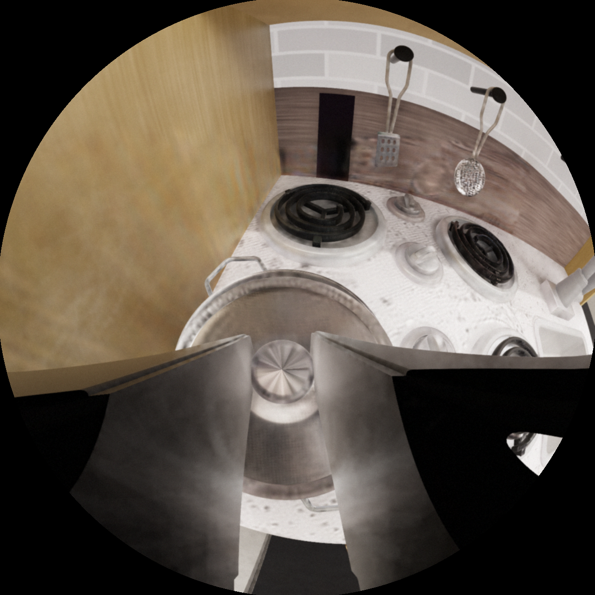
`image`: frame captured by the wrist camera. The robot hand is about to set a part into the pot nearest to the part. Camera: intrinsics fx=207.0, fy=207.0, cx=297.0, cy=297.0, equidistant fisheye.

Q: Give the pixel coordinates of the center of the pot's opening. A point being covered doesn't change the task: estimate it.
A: [276, 363]
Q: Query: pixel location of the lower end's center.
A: [283, 379]
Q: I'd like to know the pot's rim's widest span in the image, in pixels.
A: 216
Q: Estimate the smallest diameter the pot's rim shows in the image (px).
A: 206
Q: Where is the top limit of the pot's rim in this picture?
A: [280, 271]
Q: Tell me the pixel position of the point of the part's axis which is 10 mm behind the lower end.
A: [282, 374]
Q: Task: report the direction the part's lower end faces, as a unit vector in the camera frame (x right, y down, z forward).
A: [-0.03, 0.53, 0.84]
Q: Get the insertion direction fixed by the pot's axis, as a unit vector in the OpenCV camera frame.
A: [0.03, 0.53, 0.85]
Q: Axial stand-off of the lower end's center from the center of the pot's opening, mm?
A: 7 mm
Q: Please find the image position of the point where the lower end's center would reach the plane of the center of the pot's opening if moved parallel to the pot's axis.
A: [285, 382]
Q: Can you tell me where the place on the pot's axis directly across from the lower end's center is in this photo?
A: [273, 359]
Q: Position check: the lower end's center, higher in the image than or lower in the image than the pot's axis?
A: lower
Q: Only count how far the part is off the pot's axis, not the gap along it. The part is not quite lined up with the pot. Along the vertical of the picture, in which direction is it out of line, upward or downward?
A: Downward
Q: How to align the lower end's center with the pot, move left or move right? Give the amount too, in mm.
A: 4 mm left
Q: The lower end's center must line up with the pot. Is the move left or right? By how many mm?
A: 4 mm left
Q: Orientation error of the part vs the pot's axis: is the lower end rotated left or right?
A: left
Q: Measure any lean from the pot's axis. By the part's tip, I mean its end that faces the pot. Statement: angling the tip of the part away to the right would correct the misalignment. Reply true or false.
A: true
